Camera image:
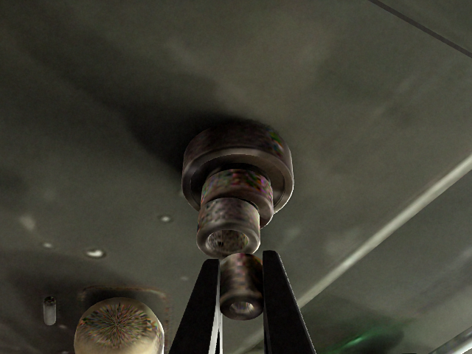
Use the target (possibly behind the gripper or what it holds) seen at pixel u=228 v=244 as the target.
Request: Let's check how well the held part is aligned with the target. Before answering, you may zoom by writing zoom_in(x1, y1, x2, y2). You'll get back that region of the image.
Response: zoom_in(140, 174, 320, 354)
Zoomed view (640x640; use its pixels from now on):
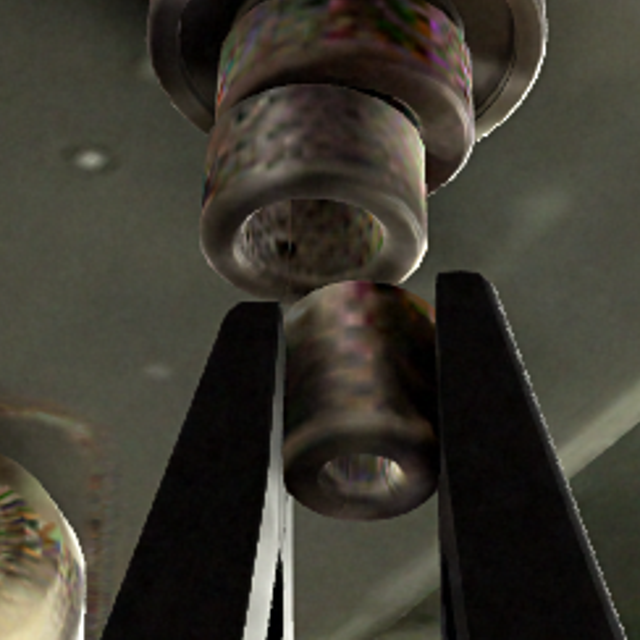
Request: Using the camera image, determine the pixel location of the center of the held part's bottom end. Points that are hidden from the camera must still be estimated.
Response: (362, 324)
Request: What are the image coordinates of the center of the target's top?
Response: (313, 248)
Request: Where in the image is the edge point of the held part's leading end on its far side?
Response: (361, 373)
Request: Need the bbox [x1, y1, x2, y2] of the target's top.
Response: [198, 178, 427, 314]
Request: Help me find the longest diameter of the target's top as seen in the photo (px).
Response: 229 px
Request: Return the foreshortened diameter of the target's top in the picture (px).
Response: 136 px
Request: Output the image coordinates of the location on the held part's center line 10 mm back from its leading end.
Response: (363, 449)
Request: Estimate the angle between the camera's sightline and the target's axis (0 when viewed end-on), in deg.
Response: 54°
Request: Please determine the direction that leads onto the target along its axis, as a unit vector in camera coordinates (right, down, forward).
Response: [0.00, -0.73, 0.69]
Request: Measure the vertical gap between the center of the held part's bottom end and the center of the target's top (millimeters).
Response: 4.7 mm
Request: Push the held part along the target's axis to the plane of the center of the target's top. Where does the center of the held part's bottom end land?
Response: (361, 268)
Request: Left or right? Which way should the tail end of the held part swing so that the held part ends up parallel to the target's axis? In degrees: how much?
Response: 0°
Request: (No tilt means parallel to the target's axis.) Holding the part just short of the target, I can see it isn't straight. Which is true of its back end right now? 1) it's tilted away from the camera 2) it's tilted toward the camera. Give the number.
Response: 2
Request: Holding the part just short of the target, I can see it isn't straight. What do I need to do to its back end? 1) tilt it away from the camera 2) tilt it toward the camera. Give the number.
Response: 1
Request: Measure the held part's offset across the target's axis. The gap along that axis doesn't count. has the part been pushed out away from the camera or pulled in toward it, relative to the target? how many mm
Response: pushed out away from the camera, 2.3 mm
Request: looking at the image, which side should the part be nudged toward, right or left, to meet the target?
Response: left
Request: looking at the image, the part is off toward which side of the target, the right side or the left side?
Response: the right side
